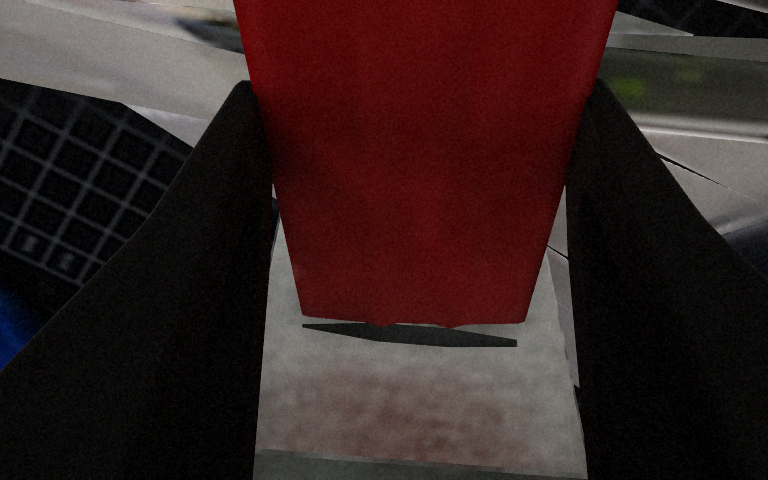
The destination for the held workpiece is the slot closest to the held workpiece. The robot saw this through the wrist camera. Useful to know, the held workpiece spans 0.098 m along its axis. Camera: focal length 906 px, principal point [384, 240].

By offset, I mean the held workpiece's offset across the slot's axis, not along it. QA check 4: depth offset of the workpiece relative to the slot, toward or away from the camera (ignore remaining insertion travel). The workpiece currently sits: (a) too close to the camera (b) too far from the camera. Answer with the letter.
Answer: a
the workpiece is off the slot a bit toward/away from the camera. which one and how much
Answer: toward, 4.2 mm
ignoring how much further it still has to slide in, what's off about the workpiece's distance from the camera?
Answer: it's too close
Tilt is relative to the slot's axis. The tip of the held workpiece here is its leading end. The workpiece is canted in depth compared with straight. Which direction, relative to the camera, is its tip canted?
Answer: Away from the camera
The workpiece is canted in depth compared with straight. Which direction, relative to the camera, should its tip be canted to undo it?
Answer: Toward the camera
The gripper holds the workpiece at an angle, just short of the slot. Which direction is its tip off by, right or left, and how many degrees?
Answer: Right, 3 degrees
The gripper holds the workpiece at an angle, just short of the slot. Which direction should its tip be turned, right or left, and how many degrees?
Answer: Left, 3 degrees
